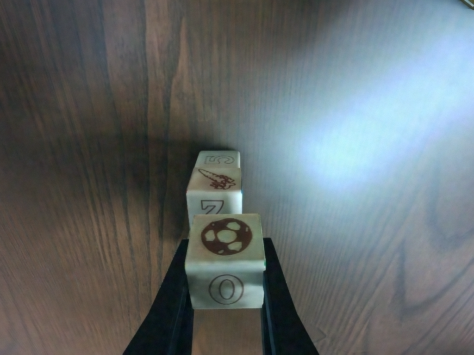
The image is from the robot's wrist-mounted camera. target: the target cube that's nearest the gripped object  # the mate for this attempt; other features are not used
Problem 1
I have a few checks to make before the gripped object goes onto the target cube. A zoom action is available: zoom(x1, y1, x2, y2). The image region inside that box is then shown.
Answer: zoom(120, 140, 300, 320)
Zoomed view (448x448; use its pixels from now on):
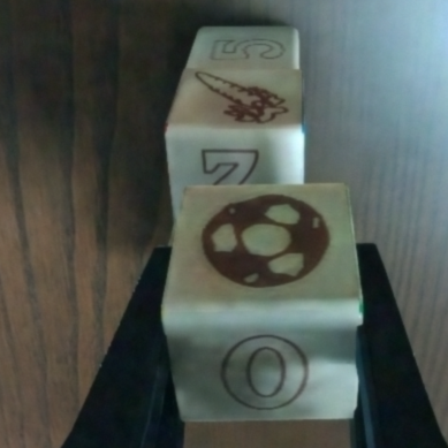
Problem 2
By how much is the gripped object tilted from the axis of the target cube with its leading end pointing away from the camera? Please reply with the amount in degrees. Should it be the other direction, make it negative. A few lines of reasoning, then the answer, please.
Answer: Leading end at [268, 237]
20 mm back along its center line: [266, 321]
If it were straight, that would be at [264, 315]
The difference has a component of 6.6 px farther from the camera
At about 4.13 px/mm, that's 6.6 / 4.13 = 1.6 mm
Its rear end leans asin(1.6 / 20) = 5° that way, so its leading end points closer to the camera
Answer: -5
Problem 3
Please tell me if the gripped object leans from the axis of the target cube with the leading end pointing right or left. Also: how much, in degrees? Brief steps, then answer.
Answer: Leading end at [268, 237]
20 mm back along its center line: [266, 321]
If it were straight, that would be at [264, 315]
The difference has a component of 3.3 px right
At about 5.79 px/mm, that's 3.3 / 5.79 = 0.6 mm
Its rear end leans asin(0.6 / 20) = 2° that way, so its leading end points left
Answer: 2° left
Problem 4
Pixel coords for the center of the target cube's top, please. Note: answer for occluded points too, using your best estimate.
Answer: [236, 185]
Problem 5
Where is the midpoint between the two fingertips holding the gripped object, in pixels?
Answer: [266, 253]
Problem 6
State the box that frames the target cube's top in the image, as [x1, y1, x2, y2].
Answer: [162, 128, 305, 236]
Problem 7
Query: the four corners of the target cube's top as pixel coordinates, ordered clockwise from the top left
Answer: [162, 128], [305, 130], [303, 236], [173, 234]
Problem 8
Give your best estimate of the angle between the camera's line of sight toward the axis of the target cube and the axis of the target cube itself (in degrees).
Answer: 37
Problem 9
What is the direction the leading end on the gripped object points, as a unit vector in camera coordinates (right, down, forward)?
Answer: [-0.01, -0.55, 0.84]
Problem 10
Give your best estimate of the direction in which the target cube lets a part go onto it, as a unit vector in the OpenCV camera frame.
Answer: [0.01, -0.48, 0.88]
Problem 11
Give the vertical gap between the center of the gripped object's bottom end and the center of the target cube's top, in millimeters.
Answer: 17.1
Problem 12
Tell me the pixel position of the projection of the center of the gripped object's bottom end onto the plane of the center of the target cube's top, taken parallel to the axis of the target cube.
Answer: [271, 185]
